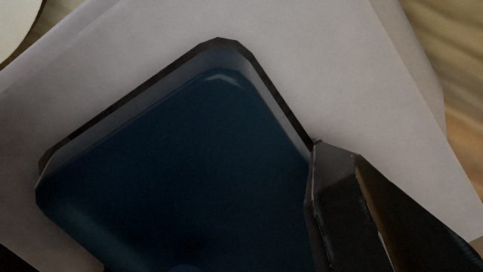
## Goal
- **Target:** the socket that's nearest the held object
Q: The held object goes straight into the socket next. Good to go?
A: Not yet. Move the held object 2 mm away from the camera. Then guide it straight in.

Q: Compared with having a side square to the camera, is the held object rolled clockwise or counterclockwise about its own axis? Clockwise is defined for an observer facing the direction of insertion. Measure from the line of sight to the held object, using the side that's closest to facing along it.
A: Counterclockwise

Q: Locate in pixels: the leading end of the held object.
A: [220, 204]

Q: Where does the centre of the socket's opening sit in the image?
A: [220, 205]

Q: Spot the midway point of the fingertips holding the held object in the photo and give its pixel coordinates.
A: [214, 211]

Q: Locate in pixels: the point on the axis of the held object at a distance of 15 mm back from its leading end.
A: [221, 256]

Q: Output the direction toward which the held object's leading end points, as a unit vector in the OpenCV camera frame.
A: [-0.05, -0.51, 0.86]

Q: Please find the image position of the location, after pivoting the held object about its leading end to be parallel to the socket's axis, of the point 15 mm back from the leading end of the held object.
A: [220, 257]

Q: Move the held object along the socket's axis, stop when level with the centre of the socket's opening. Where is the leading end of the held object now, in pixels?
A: [220, 197]
